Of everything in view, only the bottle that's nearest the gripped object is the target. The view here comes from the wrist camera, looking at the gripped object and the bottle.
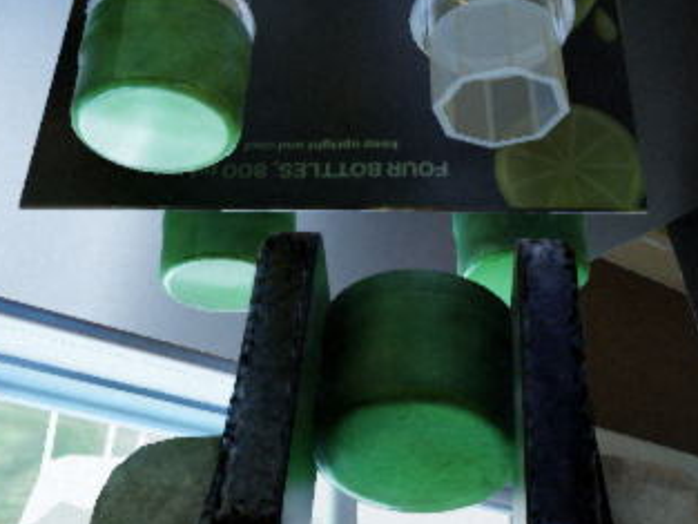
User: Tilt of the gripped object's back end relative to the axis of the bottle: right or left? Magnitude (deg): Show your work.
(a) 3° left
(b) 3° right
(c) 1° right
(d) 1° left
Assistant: Leading end at [419, 338]
10 mm back along its center line: [416, 403]
If it were straight, that would be at [422, 415]
The difference has a component of 4.3 px left
At about 8.23 px/mm, that's 4.3 / 8.23 = 0.5 mm
Its back end leans asin(0.5 / 10) = 3° that way, so its leading end points right
=> a

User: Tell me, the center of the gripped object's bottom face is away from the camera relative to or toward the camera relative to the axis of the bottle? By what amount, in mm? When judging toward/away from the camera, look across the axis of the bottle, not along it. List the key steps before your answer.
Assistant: Leading end at [419, 338], bottle at [501, 109]
Gap along the axis ≈ 36.7 mm
Pushed straight on, it lands at [411, 107]
Its miss has a component of 7.7 px toward the camera
Scale that way ≈ 3.92 px/mm
Offset = 7.7 / 3.92 = 2.0 mm
=> Toward, 2.0 mm

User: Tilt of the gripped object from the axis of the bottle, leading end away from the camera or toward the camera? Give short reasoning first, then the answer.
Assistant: If it were straight, the gripped object would be seen about 67° from end-on
It's seen about 50° from end-on
Its back end leans 67 - 50 = 17° toward the camera, so its leading end points away from the camera
=> Away

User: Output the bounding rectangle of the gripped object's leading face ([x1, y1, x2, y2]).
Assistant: [320, 267, 521, 400]

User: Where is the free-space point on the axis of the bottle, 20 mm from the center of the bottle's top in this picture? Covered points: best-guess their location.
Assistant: [512, 225]

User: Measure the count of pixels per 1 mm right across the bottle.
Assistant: 6.7

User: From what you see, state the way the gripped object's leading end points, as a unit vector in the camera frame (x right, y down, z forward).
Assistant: [0.06, -0.60, 0.80]
